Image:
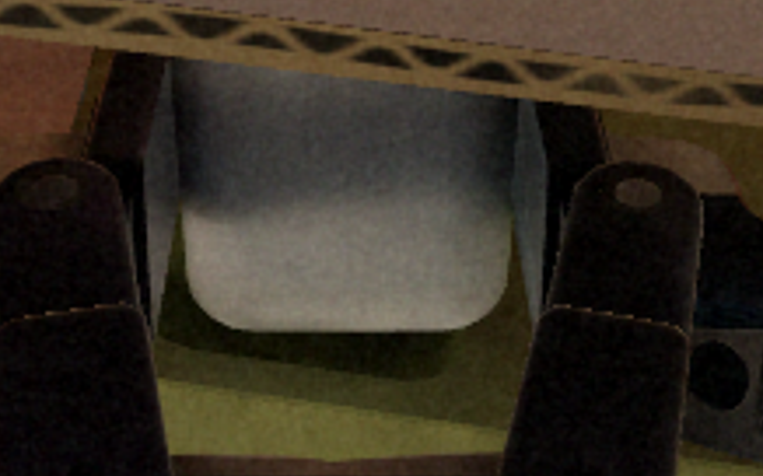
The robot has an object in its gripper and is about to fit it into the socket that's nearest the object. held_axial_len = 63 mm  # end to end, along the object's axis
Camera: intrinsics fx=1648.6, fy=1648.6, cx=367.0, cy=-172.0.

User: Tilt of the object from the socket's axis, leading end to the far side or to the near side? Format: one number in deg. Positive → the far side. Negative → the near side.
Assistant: 14
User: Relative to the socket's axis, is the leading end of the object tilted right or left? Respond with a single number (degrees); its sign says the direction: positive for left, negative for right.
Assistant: -9
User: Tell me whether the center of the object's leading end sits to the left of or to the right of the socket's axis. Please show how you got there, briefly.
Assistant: Leading end at [347, 255], socket at [300, 291]
Gap along the axis ≈ 7.8 mm
Pushed straight in, it lands at [336, 306]
Its miss has a component of 38.3 px right
Scale that way ≈ 7.99 px/mm
Offset = 38.3 / 7.99 = 4.8 mm
Answer: Right
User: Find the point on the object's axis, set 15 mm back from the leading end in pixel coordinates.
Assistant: [347, 171]
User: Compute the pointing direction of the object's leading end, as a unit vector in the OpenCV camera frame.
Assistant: [0.00, 0.81, 0.58]
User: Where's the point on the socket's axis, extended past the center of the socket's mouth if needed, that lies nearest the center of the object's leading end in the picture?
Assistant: [311, 240]
